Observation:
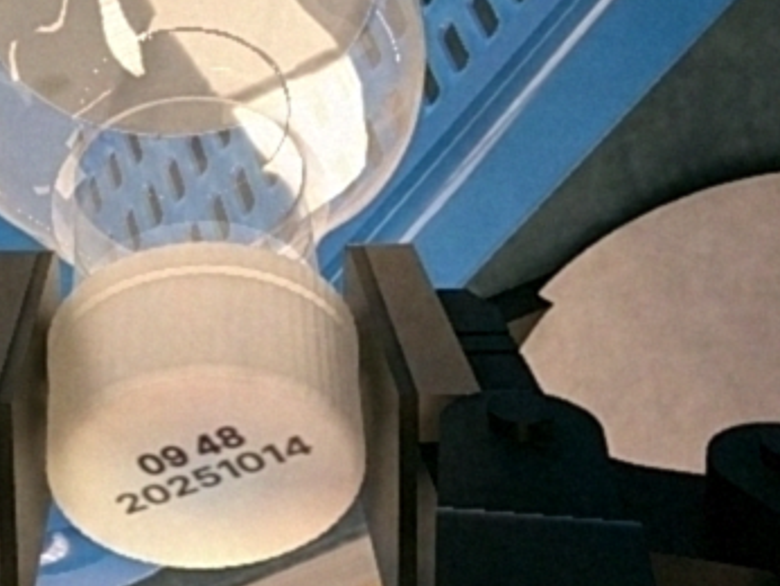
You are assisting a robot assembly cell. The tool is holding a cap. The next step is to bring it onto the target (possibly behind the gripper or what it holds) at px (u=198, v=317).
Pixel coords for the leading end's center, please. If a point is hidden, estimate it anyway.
(202, 349)
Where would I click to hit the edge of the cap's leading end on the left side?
(47, 357)
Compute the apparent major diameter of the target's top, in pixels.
253 px
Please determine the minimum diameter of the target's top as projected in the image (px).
185 px
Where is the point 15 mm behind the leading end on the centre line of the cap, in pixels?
(206, 482)
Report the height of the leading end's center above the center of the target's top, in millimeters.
1.7 mm
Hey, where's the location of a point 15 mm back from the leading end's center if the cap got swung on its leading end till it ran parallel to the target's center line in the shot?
(211, 473)
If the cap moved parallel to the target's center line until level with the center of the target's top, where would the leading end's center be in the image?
(201, 336)
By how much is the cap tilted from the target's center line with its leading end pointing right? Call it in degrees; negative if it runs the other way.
2
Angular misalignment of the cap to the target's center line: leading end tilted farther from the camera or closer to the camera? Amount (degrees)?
closer, 4°
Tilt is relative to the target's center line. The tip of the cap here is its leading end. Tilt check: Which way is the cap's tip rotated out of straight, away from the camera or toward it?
The tip is rotated 4° toward the camera.
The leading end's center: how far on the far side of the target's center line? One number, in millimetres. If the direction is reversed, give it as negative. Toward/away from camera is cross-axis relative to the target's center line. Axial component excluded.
2.5
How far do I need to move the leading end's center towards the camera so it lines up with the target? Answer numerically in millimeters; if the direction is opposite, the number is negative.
2.5
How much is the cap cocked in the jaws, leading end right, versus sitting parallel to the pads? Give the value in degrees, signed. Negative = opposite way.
0
